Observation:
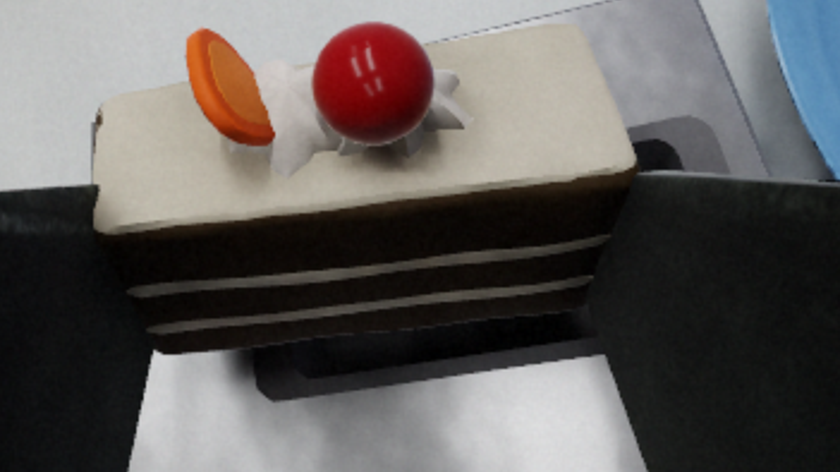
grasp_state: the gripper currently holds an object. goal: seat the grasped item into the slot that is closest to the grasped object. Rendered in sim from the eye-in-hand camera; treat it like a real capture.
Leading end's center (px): (360,264)
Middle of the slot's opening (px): (487,263)
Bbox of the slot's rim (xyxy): [276, 134, 736, 392]
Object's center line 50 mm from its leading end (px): (347,33)
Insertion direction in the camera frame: [0.22, 0.41, 0.89]
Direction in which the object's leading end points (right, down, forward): [0.05, 0.59, 0.80]
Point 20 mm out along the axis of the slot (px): (480,220)
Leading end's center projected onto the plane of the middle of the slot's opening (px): (370,281)
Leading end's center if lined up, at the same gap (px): (484,244)

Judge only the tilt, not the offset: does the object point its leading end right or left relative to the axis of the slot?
Left

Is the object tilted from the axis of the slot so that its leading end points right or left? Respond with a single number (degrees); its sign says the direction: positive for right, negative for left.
-12

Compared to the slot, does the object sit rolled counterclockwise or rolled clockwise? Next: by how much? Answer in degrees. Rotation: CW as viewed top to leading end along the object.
0 degrees

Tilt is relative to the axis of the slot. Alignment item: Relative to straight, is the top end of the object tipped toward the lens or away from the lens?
The top end is tipped 9° away from the lens.

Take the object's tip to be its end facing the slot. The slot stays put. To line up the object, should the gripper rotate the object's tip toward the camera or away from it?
Rotate the tip 9° away from the camera.

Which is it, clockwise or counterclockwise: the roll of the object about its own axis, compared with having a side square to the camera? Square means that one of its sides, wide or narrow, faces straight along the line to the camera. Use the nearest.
Counterclockwise
